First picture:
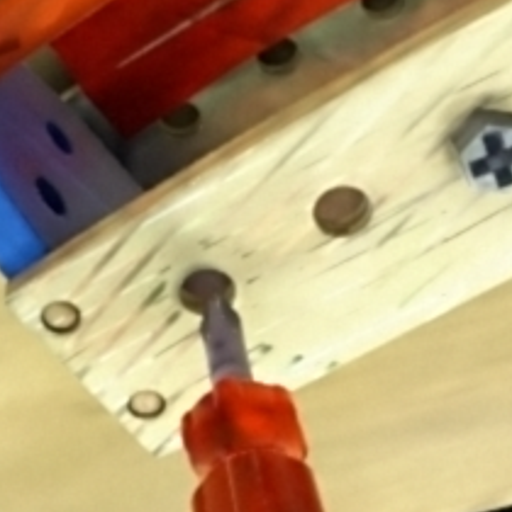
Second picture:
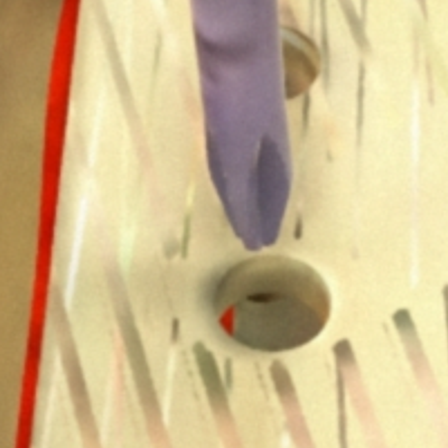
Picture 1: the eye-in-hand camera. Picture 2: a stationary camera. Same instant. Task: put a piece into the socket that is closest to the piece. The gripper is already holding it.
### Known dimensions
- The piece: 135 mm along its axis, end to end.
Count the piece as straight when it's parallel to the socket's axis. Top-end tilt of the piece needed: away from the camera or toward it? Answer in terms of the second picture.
The top end needs tilting 5° toward the camera.

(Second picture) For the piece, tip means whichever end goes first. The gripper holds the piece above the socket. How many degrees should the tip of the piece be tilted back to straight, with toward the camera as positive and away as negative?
-5°

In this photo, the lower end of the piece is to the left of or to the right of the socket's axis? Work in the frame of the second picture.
left

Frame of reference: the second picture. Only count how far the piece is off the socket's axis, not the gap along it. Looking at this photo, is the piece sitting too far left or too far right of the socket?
It's sitting too far left.

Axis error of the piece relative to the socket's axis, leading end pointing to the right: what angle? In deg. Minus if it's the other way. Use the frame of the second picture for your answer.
5

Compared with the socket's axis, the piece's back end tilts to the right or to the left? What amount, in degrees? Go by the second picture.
5° left

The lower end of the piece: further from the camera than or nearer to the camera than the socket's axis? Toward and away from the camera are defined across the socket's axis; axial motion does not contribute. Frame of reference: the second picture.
further

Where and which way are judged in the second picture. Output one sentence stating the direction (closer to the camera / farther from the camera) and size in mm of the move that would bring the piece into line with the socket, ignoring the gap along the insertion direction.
Move it 2.9 mm closer to the camera.
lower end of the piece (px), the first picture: (215, 302)
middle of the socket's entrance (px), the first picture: (208, 293)
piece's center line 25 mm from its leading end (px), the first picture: (226, 352)
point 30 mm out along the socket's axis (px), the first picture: (216, 364)
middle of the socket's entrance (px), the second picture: (273, 301)
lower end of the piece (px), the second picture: (257, 239)
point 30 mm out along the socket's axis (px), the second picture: (281, 157)
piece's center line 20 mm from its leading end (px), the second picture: (246, 127)
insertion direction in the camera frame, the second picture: [0.01, 0.58, 0.81]
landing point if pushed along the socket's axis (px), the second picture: (256, 281)
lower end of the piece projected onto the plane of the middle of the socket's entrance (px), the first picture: (213, 281)

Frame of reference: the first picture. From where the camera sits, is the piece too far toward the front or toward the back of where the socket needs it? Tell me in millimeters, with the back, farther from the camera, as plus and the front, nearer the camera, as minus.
-3.4 mm

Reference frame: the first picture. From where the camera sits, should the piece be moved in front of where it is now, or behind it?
behind
